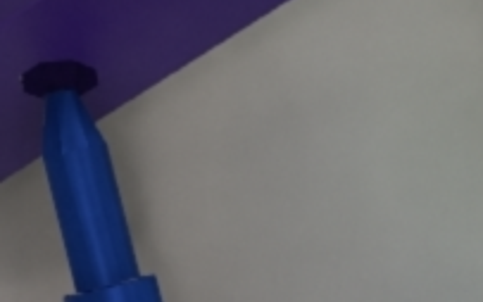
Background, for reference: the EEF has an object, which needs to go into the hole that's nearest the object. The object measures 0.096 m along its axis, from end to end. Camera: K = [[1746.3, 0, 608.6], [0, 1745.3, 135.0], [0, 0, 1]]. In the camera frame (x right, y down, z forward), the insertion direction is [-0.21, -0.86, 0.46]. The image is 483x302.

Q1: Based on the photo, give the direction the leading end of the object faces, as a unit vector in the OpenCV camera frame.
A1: [-0.24, -0.97, -0.01]
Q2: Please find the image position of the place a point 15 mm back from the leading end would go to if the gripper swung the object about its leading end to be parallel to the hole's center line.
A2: (66, 183)
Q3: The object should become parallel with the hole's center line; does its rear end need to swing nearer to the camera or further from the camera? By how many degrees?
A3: 26° nearer
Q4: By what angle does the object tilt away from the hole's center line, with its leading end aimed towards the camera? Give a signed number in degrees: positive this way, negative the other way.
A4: 26
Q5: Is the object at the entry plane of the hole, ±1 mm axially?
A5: yes
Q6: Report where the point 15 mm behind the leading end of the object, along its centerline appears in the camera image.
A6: (85, 193)
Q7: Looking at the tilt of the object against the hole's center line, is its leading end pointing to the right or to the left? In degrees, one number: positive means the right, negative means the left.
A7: -9
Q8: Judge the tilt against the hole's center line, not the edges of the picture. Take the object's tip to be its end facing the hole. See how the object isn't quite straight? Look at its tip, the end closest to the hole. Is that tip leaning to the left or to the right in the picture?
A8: Left
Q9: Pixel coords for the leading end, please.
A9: (59, 91)
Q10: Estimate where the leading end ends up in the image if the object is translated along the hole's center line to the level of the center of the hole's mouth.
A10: (58, 86)
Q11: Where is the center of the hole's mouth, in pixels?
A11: (59, 80)
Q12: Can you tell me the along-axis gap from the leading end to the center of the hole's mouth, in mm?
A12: 0.9
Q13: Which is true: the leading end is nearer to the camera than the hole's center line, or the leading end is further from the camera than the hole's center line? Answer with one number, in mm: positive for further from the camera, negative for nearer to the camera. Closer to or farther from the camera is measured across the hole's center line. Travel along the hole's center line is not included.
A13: 1.5
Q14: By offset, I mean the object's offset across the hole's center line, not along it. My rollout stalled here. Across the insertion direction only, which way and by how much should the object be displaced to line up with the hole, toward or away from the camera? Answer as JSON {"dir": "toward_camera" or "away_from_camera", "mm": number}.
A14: {"dir": "toward_camera", "mm": 1.5}
